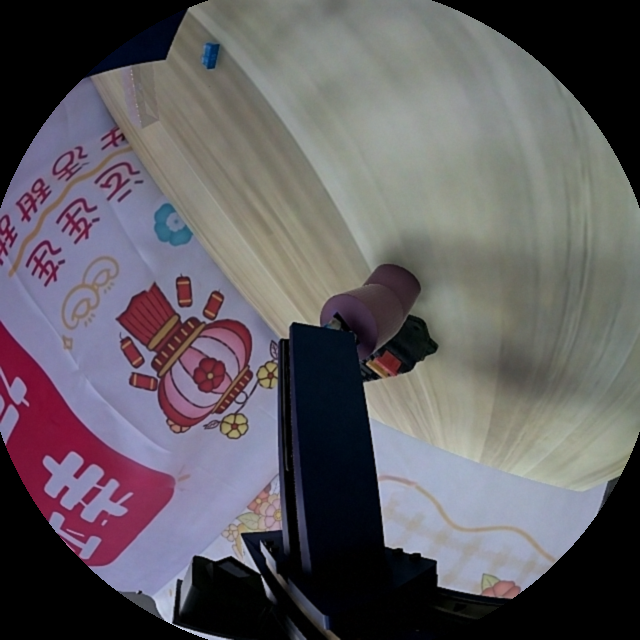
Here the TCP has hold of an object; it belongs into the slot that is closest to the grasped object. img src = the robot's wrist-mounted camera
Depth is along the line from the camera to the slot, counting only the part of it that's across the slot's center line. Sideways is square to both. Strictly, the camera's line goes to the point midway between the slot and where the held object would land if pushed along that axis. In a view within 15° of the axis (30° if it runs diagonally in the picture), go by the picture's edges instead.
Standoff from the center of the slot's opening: 0.24 cm
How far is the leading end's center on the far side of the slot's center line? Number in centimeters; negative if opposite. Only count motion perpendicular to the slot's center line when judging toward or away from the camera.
-0.23
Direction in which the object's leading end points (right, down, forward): [0.46, -0.61, 0.65]
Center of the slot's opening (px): (346, 329)
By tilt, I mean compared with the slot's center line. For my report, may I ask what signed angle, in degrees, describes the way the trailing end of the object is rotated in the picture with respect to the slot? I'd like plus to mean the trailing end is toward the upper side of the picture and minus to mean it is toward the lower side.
-22.1°
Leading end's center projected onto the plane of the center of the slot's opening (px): (348, 325)
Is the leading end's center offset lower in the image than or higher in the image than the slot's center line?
Higher
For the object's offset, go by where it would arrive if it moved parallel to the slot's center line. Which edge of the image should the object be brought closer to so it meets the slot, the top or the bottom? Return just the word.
bottom
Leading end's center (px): (345, 326)
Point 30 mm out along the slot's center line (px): (301, 353)
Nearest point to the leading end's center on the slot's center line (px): (343, 330)
